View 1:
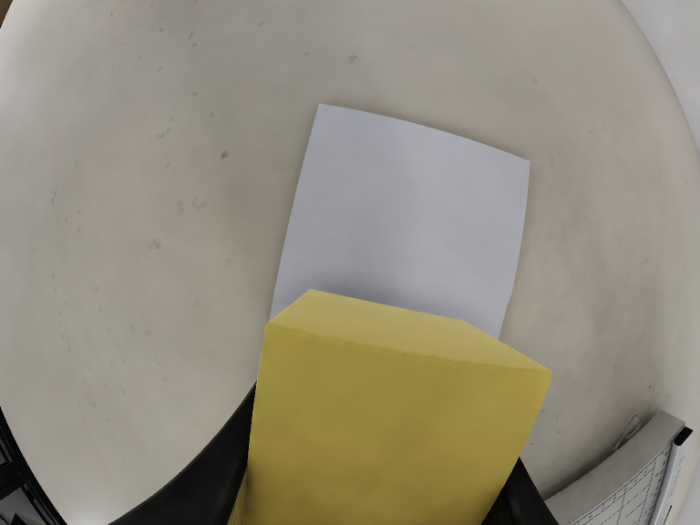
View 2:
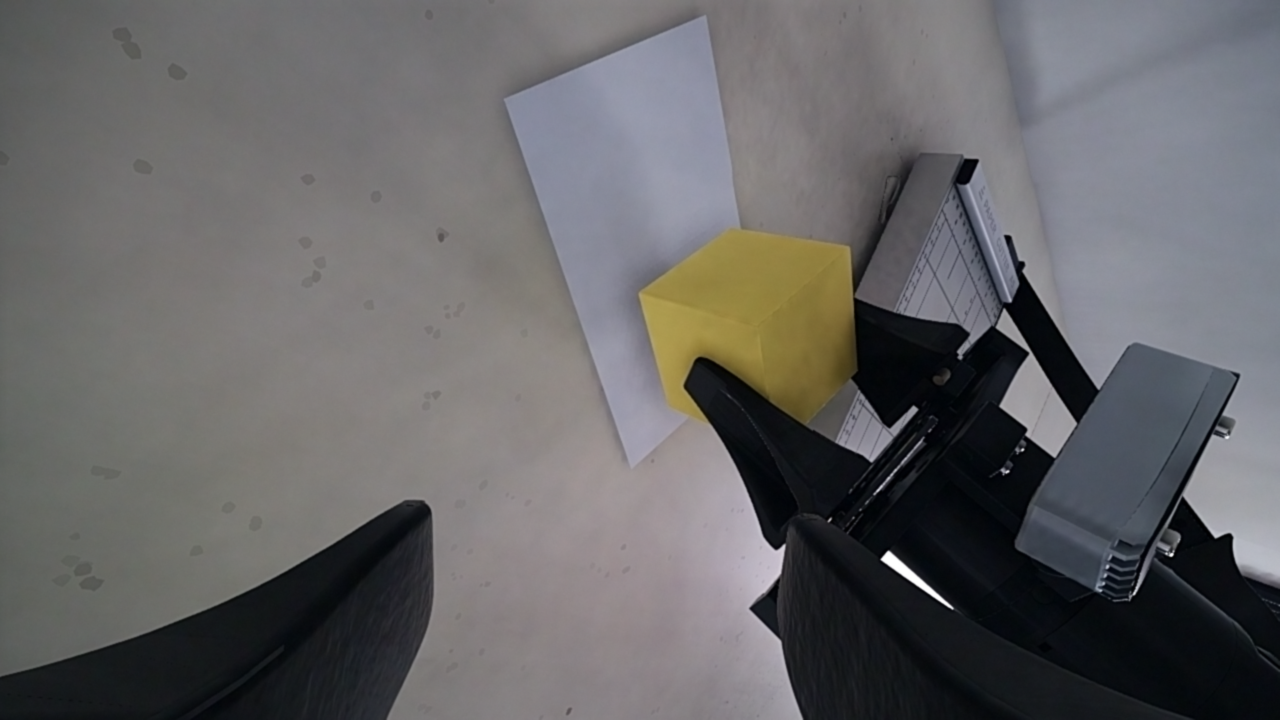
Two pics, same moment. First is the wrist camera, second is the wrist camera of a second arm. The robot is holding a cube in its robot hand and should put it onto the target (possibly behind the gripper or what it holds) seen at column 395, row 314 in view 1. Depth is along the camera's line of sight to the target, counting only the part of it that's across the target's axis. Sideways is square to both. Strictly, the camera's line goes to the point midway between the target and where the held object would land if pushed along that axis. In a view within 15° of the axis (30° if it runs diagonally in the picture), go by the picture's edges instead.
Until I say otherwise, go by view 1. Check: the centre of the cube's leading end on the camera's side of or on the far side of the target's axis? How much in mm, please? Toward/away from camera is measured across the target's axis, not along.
16.7 mm to the far side

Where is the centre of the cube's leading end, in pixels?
(371, 379)

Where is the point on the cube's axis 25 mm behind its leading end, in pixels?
(376, 410)

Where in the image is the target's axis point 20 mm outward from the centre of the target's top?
(402, 324)

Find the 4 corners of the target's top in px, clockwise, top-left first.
(318, 103), (530, 159), (448, 481), (250, 450)

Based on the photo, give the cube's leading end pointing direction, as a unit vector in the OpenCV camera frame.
[0.00, -0.02, 1.00]

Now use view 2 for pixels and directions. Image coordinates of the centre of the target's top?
(665, 256)

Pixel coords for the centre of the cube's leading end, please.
(698, 317)

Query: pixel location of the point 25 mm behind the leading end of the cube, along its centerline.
(743, 330)

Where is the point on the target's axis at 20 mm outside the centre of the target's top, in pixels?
(699, 263)

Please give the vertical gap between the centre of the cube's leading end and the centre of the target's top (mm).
19.0

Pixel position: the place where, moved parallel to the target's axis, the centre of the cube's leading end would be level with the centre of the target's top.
(667, 308)

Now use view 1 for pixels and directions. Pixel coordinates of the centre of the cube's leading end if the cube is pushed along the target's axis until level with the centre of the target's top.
(368, 363)

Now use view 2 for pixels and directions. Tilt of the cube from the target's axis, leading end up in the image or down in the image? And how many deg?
0°
